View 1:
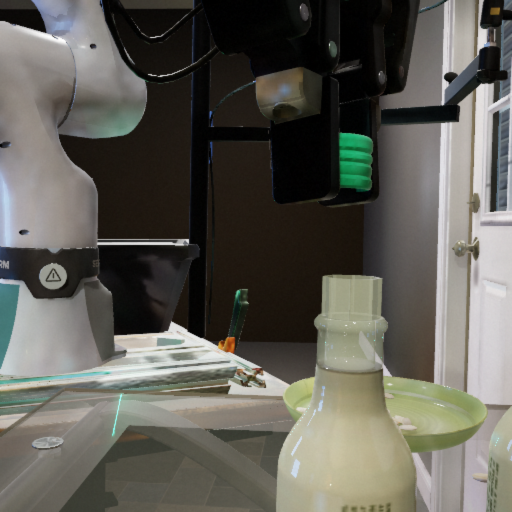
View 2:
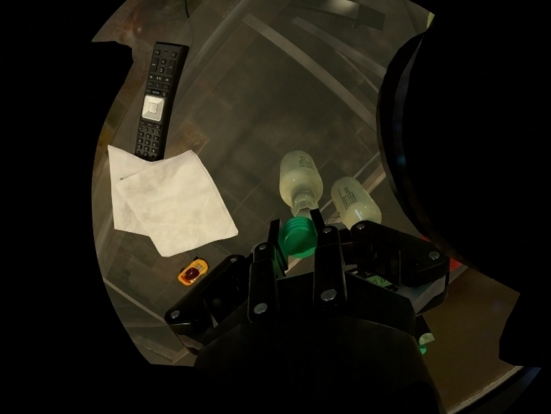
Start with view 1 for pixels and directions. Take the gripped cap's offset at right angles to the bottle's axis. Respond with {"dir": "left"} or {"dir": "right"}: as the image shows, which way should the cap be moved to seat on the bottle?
{"dir": "right"}

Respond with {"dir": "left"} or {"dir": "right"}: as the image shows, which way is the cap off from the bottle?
{"dir": "left"}

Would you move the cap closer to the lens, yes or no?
No
